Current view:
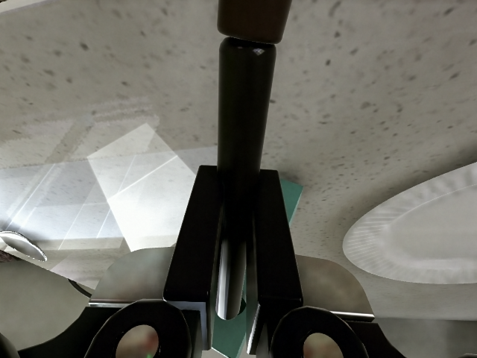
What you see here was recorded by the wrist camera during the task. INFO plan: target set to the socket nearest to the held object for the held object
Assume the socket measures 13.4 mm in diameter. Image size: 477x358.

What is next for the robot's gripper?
Tilt the held object's back end 5 degrees to the left and 14 degrees toward the bottom of the picture, pivoting on its leading end. Shift the held object 1.9 mm to the right and 6.1 mm toward the top of the picture. Then slide it straight in.
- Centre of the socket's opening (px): (233, 300)
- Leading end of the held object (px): (227, 308)
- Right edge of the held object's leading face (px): (239, 309)
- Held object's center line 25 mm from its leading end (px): (229, 277)
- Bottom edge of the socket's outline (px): (233, 316)
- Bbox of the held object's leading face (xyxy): [215, 296, 239, 321]
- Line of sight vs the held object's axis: 24 degrees
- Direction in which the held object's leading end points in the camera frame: [-0.06, 0.80, 0.60]
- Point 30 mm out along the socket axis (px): (230, 282)

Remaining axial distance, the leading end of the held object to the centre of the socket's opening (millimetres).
Hard to tell from nearly end-on: probably 3 to 17 mm. A side view would help.
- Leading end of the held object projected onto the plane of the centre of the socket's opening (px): (229, 314)
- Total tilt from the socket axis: 15 degrees
